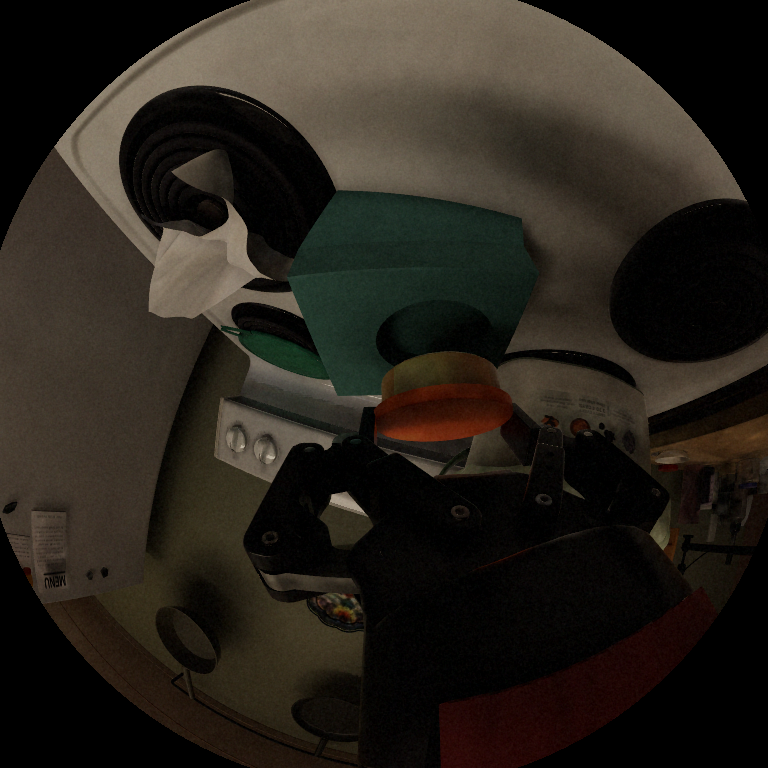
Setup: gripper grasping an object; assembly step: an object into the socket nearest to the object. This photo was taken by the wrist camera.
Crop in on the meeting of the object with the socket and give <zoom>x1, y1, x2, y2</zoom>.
<zoom>350, 280, 590, 520</zoom>
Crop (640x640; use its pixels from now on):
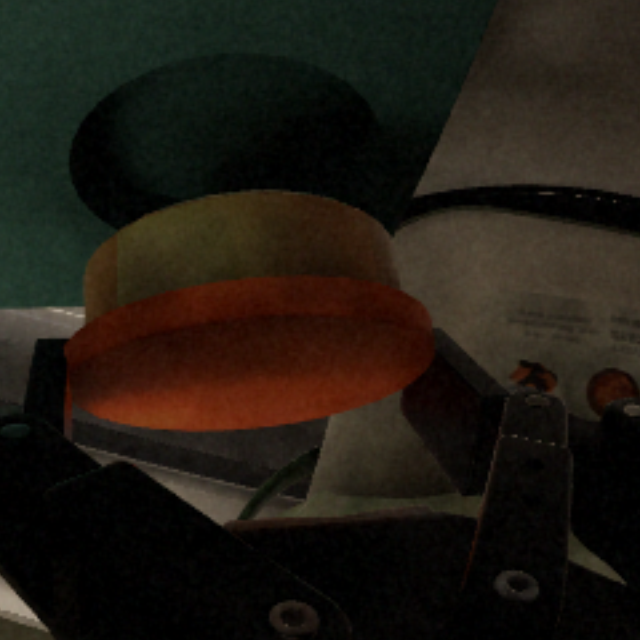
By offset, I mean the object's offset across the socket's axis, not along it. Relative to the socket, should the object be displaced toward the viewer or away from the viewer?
Toward the viewer
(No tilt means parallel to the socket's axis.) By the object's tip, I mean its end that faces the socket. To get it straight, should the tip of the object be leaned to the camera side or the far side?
Lean it 5° to the far side.
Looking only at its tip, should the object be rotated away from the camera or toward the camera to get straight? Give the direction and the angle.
Away from the camera, 5°
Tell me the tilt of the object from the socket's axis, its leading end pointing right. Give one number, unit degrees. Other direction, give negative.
-1
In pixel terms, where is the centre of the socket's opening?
(227,168)
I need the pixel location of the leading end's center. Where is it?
(238,267)
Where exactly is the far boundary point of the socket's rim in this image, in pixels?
(236,249)
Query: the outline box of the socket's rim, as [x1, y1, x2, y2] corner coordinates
[69, 53, 380, 250]
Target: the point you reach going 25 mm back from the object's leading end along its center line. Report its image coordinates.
(249,375)
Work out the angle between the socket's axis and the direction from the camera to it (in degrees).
52 degrees
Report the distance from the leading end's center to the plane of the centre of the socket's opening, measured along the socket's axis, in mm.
20.2 mm
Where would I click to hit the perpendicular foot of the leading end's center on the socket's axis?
(235,244)
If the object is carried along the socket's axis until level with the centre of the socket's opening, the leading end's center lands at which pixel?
(231,193)
